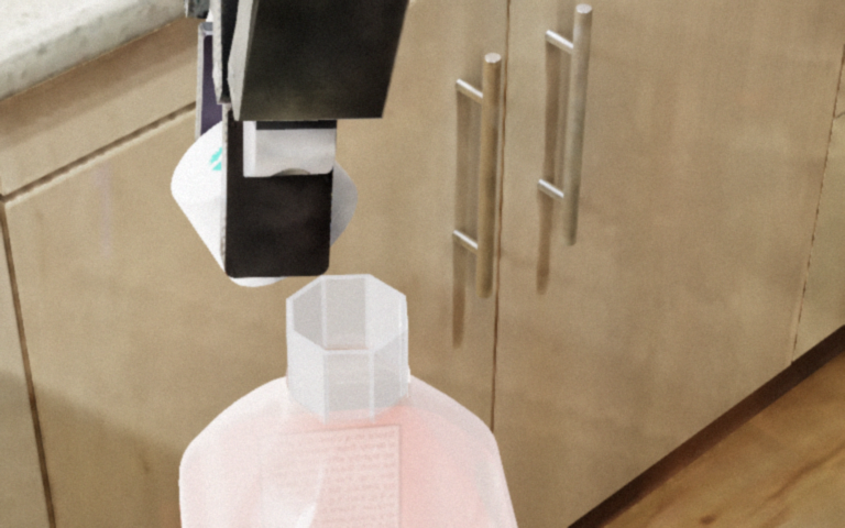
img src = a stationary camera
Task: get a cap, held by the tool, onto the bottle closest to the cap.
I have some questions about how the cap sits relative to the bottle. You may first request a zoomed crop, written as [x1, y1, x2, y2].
[140, 40, 530, 430]
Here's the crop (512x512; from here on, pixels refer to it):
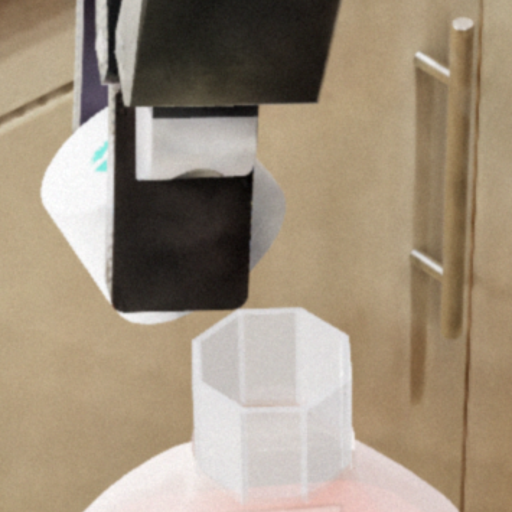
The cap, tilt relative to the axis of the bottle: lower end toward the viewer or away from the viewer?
Toward
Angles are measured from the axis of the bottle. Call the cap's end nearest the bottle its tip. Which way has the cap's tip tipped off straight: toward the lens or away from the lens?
Toward the lens, by 4.7°.
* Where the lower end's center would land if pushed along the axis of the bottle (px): (202, 328)
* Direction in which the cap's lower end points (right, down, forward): [0.51, 0.69, 0.52]
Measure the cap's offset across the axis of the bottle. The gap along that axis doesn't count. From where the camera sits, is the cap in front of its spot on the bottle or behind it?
behind
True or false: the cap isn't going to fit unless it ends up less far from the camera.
True
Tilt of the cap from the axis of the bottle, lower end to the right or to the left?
Right
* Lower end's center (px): (199, 250)
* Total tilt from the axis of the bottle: 31.3°
